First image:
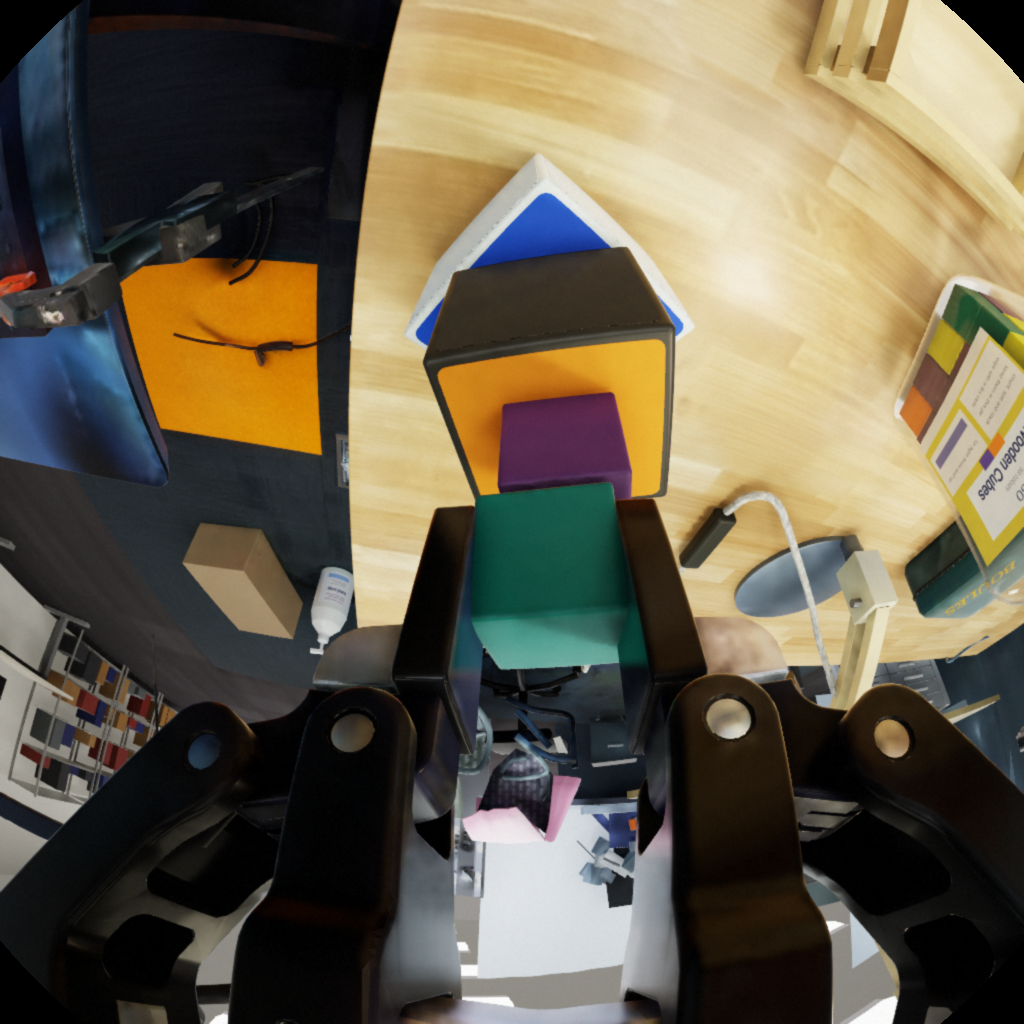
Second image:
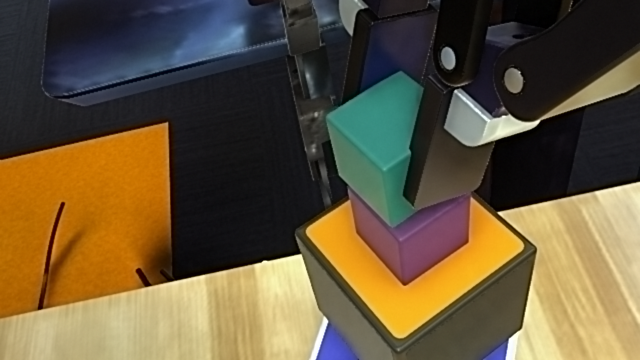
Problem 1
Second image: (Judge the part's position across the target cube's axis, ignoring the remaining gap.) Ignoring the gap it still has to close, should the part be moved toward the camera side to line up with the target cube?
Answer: Yes

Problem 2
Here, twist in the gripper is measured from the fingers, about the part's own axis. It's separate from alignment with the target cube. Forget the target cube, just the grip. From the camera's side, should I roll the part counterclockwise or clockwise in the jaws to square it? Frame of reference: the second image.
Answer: clockwise

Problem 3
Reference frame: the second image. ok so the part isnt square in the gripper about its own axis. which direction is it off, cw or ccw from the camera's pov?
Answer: ccw

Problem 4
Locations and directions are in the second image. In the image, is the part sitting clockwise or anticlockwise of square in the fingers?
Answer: anticlockwise

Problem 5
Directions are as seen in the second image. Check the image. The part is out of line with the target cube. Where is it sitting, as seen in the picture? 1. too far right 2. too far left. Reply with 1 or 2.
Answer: 2
